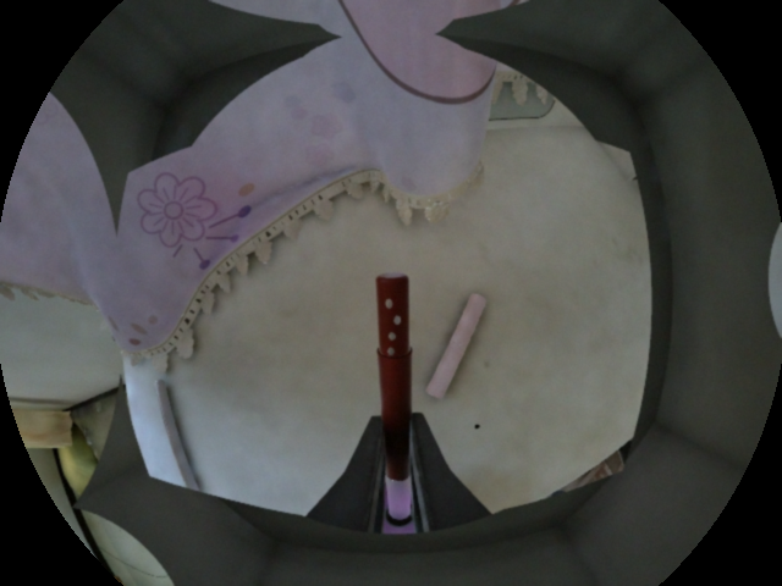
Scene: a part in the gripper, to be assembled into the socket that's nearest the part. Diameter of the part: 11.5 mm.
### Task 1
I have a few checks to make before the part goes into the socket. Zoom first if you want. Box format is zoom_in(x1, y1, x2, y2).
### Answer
zoom_in(310, 456, 440, 586)
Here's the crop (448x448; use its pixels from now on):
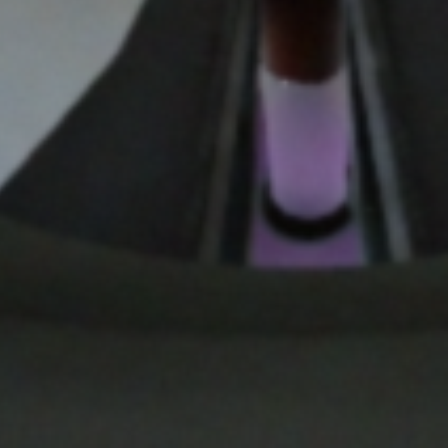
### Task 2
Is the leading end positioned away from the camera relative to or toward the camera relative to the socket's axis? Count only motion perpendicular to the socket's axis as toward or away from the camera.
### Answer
Away
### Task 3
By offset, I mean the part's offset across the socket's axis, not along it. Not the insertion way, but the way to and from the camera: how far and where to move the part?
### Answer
2.0 mm closer to the camera
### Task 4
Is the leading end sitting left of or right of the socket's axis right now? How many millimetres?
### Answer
Right, 0.2 mm
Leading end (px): (309, 190)
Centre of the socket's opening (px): (308, 201)
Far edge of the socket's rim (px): (306, 163)
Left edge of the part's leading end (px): (272, 191)
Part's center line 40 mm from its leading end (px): (305, 56)
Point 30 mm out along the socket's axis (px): (303, 111)
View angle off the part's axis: 28 deg
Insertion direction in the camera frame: [0.04, 0.95, 0.30]
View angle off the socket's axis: 26 deg
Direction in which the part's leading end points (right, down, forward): [0.03, 0.96, 0.29]
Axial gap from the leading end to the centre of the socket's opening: 0.2 mm
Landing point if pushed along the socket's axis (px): (309, 190)
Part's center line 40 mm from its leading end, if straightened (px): (302, 60)
